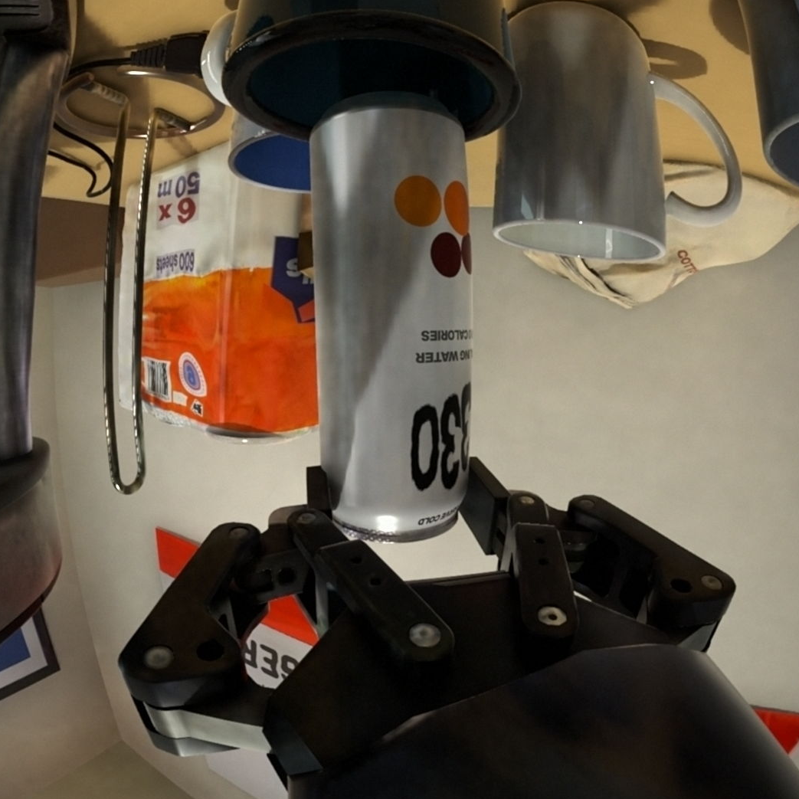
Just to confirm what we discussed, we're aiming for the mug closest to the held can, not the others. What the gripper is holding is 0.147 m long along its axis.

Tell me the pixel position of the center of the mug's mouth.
(368, 101)
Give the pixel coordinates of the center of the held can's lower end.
(385, 118)
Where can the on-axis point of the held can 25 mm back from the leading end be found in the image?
(390, 180)
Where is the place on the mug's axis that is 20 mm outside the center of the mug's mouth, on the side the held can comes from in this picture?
(366, 150)
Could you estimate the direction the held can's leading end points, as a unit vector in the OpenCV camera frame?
[-0.05, -0.97, -0.23]
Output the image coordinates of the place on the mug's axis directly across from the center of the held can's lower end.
(368, 112)
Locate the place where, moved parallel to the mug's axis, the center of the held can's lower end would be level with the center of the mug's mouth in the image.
(385, 107)
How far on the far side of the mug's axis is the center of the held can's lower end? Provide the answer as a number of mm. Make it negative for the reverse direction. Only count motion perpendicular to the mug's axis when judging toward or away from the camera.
4.3
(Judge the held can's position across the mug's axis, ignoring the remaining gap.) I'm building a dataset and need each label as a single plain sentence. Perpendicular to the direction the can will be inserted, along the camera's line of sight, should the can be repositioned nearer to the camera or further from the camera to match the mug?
It should be repositioned nearer to the camera.
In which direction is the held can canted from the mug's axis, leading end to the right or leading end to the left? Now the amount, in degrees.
6° left
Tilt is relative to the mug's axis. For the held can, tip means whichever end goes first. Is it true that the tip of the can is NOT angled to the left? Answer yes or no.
no
